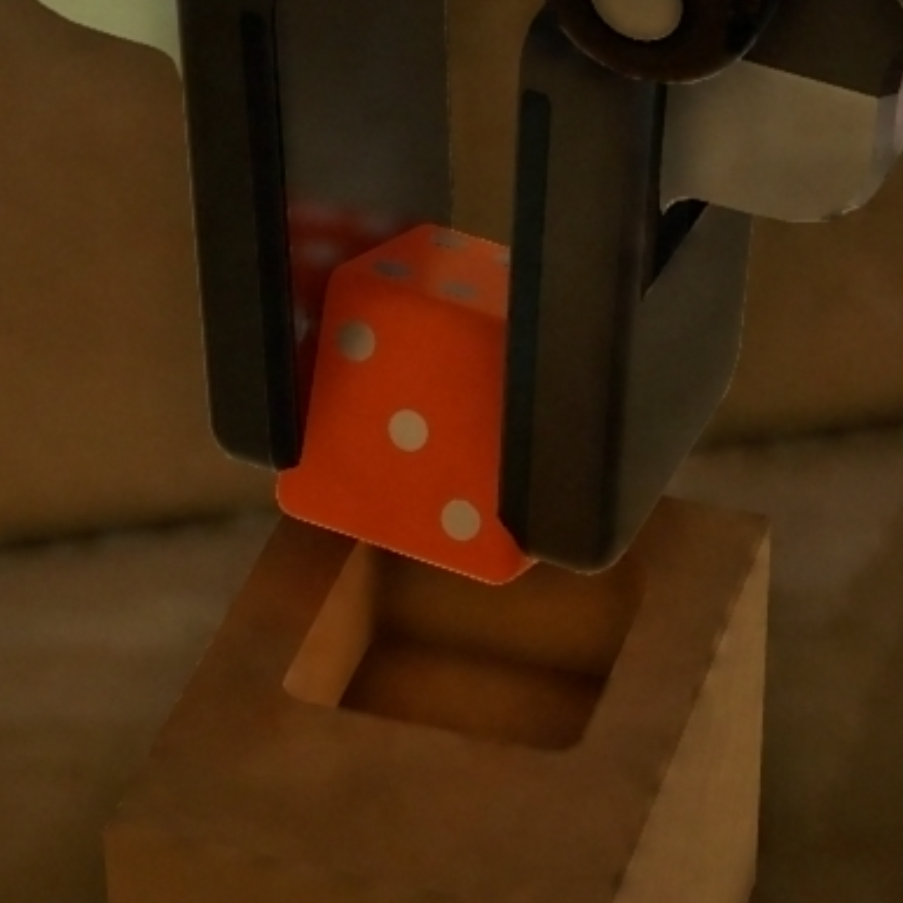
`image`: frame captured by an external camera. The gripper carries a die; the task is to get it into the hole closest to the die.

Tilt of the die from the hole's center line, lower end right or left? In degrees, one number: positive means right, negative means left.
-11
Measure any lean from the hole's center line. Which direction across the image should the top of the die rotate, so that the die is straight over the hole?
Left
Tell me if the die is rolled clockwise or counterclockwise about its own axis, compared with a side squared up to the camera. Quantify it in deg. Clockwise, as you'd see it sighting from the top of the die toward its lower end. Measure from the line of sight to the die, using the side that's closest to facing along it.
clockwise, 19 degrees
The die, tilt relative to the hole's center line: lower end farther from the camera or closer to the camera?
closer
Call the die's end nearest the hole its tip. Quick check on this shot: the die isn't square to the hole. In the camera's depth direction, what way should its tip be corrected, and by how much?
Away from the camera, 17°
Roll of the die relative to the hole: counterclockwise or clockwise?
clockwise
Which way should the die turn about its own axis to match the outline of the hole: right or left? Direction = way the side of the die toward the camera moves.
right
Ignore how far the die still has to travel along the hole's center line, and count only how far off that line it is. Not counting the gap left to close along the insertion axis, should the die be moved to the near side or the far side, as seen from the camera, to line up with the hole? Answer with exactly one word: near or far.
near
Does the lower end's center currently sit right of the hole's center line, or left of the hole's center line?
left
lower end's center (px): [435, 521]
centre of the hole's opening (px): [469, 630]
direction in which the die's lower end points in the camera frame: [-0.17, 0.94, 0.30]
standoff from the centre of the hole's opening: 4.1 mm
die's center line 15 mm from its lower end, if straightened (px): [433, 311]
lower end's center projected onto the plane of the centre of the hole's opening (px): [436, 577]
